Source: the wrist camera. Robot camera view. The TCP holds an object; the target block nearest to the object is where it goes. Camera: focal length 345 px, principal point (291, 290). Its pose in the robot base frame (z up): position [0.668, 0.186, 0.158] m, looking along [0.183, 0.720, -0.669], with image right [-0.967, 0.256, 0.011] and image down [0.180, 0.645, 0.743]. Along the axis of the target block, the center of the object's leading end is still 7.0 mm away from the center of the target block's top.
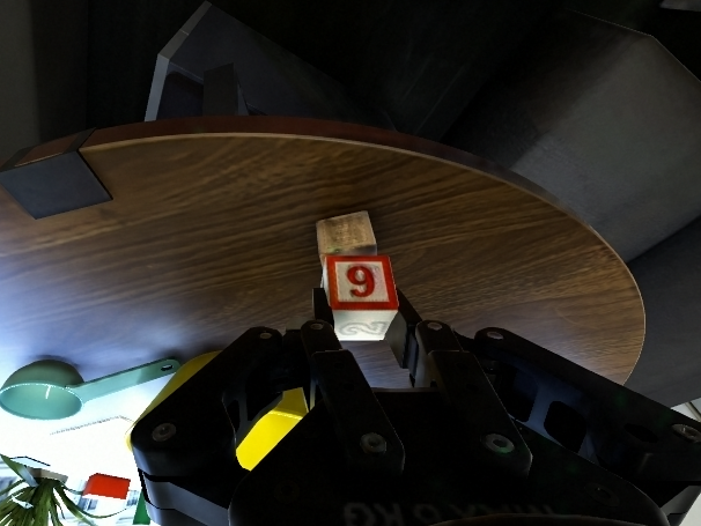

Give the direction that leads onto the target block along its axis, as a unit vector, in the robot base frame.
[0.00, 0.00, -1.00]
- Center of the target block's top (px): (350, 269)
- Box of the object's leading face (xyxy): [319, 254, 389, 290]
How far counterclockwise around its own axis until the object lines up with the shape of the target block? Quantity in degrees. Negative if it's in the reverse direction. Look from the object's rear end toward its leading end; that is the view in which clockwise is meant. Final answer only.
16
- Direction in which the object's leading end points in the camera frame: [0.00, -0.84, 0.54]
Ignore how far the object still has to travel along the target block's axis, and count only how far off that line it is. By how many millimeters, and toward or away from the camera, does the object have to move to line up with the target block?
4 mm away from the camera.
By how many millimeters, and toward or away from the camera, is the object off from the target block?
4 mm toward the camera.
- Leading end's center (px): (351, 273)
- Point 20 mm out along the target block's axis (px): (356, 298)
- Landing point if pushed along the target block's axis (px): (350, 263)
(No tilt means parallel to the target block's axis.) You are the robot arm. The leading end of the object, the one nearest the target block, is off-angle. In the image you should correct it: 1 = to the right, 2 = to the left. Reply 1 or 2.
2
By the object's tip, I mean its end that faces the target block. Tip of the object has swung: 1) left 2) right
2
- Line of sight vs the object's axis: 55°
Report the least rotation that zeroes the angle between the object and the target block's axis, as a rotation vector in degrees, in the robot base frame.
[9, -3, 0]
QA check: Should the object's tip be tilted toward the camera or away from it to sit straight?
The tip should be tilted 9° away from the camera.
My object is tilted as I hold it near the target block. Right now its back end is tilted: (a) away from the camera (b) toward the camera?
a
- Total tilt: 9°
